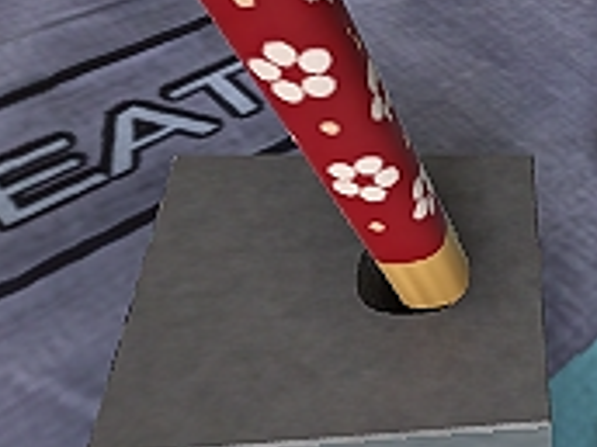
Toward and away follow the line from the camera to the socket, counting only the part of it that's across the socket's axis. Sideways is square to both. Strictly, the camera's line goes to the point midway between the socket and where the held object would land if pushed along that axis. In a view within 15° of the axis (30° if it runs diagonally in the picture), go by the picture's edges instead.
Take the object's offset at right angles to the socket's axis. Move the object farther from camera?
Yes

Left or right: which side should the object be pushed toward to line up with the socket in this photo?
left

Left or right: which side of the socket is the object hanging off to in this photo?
right

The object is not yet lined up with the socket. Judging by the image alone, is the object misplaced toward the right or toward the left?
Toward the right

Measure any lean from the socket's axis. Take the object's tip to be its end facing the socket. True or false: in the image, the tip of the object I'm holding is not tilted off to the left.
True
